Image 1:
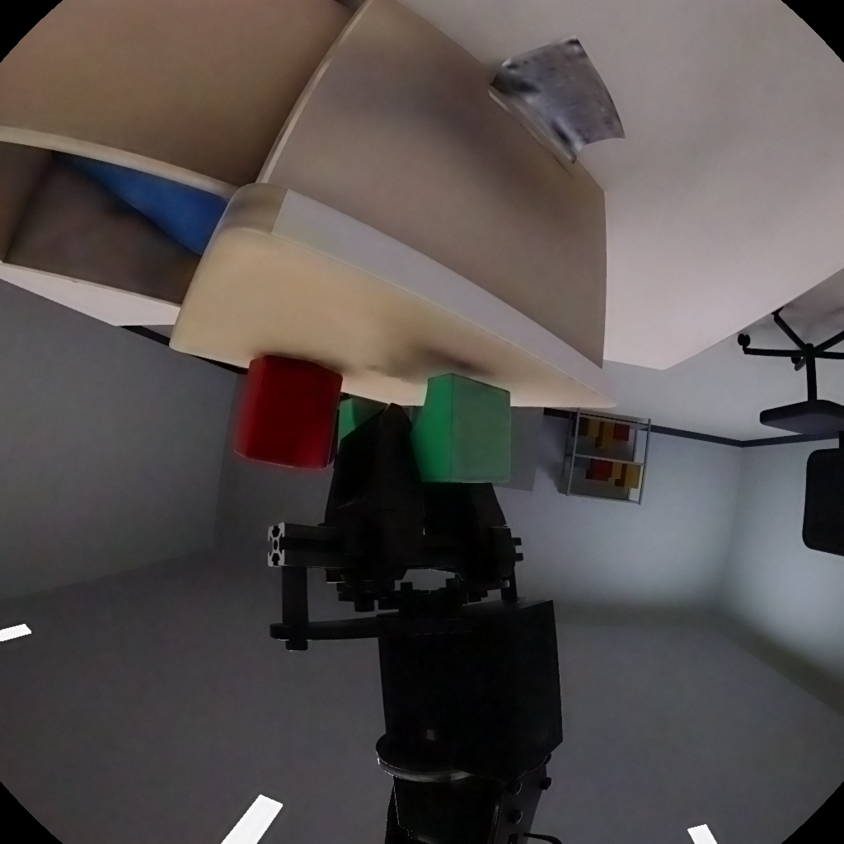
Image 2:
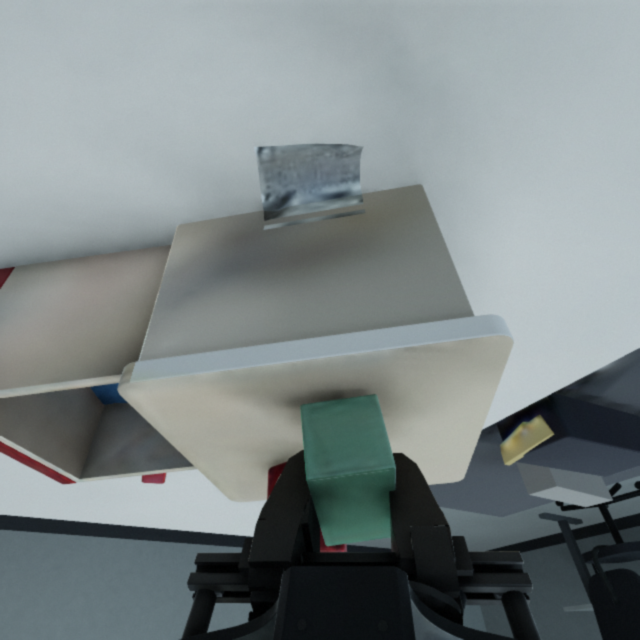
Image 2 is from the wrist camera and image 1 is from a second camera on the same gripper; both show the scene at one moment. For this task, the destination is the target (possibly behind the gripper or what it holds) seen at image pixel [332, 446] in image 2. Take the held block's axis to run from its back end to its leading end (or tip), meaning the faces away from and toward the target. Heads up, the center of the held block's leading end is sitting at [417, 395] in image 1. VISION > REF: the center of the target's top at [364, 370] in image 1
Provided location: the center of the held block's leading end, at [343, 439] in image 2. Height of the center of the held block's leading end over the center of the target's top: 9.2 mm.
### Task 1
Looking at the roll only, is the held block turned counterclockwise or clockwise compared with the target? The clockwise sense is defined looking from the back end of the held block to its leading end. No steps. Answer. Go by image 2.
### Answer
clockwise
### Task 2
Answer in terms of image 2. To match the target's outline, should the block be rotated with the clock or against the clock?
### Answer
against
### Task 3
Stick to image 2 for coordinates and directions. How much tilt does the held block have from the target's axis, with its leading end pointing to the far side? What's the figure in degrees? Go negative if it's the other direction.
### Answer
+8
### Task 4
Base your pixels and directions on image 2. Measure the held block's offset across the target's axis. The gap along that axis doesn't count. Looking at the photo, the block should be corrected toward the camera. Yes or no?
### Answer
No
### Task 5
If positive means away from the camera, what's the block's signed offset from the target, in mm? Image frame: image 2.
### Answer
-27.6 mm
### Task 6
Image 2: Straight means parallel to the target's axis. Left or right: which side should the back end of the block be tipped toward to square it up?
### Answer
Left
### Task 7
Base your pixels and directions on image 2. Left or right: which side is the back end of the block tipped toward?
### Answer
Right
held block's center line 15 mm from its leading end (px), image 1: [417, 437]
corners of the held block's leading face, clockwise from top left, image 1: [338, 400], [452, 370], [511, 389], [396, 410]
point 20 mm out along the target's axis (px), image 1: [355, 418]
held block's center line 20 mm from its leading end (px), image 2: [350, 485]
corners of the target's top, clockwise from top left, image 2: [103, 382], [528, 331], [462, 482], [232, 503]
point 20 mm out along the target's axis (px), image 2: [335, 487]
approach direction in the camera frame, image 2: [-0.05, -0.76, 0.65]
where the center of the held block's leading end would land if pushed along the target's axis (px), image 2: [342, 420]
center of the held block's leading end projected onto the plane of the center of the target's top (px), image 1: [422, 370]
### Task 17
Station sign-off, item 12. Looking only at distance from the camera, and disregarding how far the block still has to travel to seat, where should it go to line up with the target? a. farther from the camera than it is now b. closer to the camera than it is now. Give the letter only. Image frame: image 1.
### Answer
a
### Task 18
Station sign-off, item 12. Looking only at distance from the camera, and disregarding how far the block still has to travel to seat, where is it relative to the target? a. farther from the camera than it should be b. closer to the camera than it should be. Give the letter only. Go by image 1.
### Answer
b
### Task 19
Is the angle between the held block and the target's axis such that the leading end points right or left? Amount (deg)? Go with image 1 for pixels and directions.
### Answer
left, 7°
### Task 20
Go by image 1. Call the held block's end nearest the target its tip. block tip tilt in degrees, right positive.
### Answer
-7
